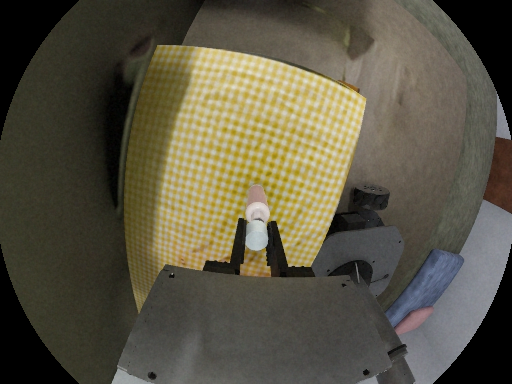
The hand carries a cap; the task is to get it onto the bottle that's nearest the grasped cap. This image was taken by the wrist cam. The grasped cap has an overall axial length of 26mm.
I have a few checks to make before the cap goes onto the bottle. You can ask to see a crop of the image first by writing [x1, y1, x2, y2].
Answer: [210, 190, 310, 290]
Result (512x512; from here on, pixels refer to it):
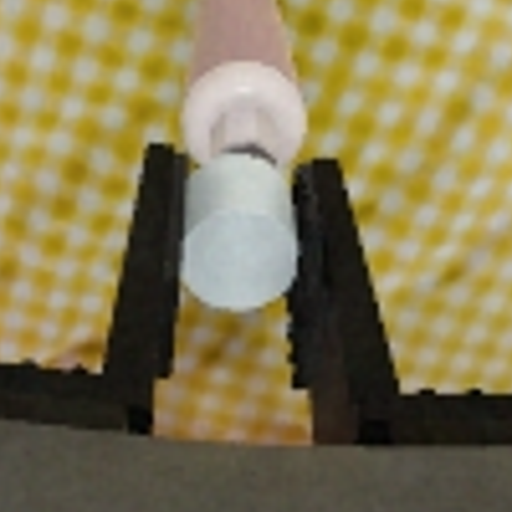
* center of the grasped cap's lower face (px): [236, 202]
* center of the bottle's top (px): [247, 173]
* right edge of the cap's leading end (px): [291, 200]
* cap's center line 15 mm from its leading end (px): [237, 235]
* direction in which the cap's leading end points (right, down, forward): [-0.02, -0.30, 0.95]
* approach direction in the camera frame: [-0.01, -0.30, 0.95]

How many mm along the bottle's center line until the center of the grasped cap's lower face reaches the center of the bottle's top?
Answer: Hard to tell from this far: roughly 10 to 35 mm. A closer look would help.
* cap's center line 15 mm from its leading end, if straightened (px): [236, 235]
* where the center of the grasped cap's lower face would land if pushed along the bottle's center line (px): [235, 149]

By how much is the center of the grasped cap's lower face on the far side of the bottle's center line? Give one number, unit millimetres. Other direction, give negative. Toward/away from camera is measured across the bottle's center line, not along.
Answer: -7.1

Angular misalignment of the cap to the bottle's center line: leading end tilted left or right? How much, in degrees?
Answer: 0.8 degrees left
